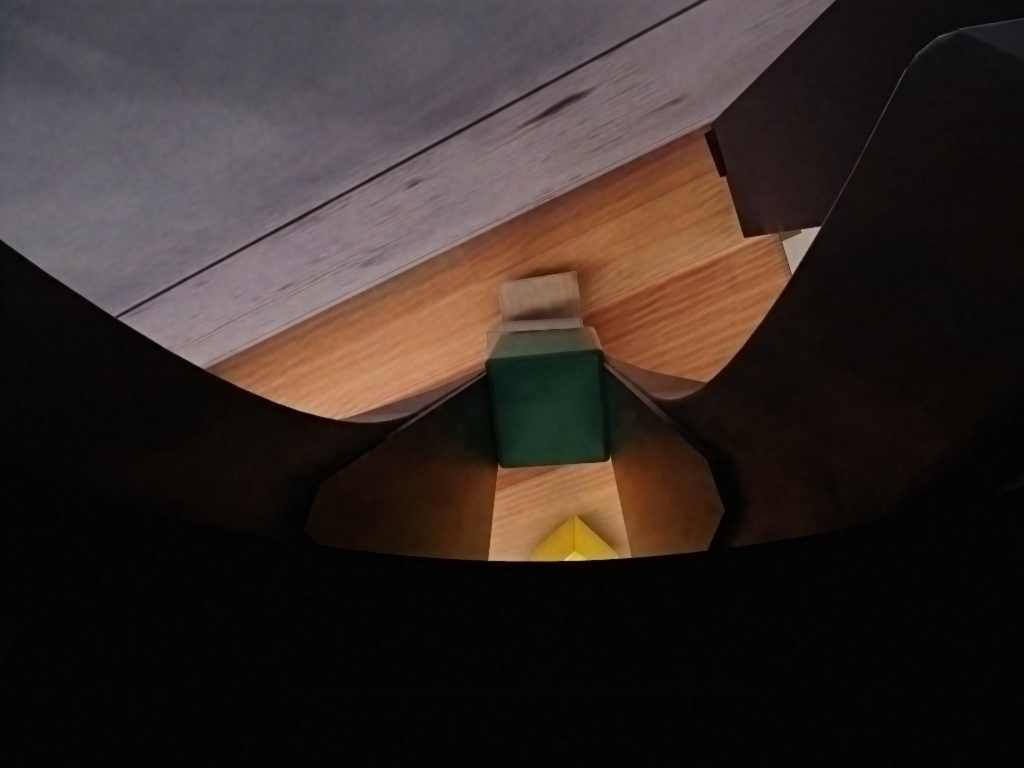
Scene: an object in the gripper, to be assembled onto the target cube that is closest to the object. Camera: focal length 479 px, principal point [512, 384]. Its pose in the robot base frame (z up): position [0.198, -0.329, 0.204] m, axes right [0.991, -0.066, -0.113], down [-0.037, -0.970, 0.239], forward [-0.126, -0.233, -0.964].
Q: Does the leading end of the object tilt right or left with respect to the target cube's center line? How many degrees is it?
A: left, 2 degrees

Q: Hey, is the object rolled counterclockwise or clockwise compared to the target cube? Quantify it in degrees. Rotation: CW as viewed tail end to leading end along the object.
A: counterclockwise, 2 degrees

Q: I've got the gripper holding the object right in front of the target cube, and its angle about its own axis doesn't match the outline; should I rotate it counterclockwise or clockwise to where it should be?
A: Rotate it 2° clockwise.

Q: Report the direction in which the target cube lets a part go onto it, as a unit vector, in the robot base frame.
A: [0.00, 0.00, -1.00]

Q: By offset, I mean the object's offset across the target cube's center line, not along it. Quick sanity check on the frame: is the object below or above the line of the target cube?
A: Above

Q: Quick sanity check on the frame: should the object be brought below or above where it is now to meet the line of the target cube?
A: Below

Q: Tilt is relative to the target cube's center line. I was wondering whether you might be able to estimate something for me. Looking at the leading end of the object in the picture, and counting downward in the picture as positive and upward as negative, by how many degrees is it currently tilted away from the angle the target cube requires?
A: -5°

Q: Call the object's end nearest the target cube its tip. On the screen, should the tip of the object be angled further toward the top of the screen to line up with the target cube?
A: No

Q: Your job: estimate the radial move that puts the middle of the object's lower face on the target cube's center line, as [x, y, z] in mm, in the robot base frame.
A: [-5.0, -0.8, 0.0]

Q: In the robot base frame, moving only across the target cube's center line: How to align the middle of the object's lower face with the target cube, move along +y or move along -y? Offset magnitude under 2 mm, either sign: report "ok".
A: ok

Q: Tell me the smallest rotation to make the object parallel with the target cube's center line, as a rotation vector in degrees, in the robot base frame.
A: [-5, -1, 0]

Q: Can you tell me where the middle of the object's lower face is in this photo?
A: [549, 377]

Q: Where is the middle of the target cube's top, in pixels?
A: [534, 378]

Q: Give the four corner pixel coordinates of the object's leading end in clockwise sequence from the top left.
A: [496, 334], [594, 325], [600, 419], [508, 426]

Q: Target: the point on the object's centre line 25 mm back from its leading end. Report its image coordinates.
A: [548, 408]

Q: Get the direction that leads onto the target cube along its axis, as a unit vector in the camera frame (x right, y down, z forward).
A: [0.11, -0.24, 0.96]

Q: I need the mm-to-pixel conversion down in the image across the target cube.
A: 3.1

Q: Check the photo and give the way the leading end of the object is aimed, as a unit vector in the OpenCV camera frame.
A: [0.08, -0.32, 0.94]

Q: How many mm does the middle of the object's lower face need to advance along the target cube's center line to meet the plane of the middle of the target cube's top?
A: Can't tell exactly from nearly end-on: about 0 to 15 mm. A side view would settle it.

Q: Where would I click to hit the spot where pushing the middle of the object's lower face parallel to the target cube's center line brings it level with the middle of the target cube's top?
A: [550, 375]
